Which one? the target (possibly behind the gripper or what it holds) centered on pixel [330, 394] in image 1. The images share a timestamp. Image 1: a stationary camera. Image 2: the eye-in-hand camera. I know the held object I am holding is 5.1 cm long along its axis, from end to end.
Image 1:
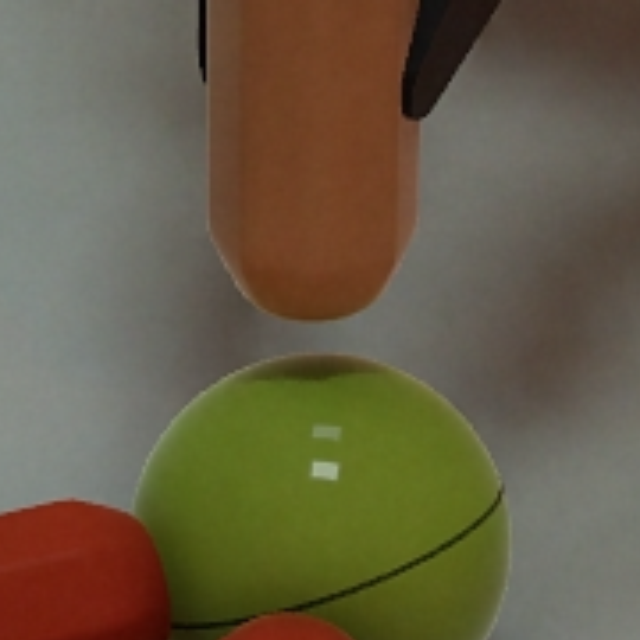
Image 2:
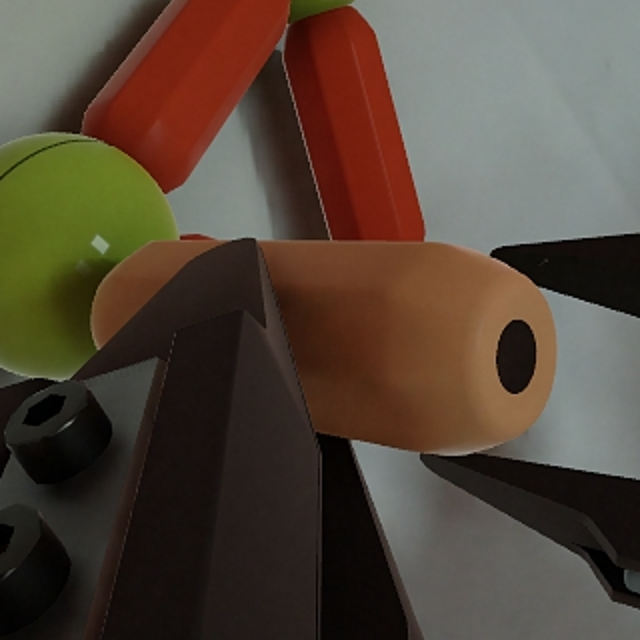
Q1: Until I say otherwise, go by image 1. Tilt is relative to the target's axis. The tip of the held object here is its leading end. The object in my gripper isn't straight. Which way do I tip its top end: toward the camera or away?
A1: Toward the camera.

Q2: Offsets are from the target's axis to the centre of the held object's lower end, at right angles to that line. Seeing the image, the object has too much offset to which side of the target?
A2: The left

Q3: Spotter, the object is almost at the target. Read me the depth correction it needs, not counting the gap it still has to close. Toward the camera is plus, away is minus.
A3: +10.0 mm

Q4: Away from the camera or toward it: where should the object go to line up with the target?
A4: Toward it

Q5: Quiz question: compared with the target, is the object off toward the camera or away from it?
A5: Away from it

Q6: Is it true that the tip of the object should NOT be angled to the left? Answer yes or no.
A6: no

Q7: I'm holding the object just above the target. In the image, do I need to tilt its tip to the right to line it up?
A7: No

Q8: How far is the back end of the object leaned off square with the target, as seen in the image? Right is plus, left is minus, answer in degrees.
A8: -2.9°
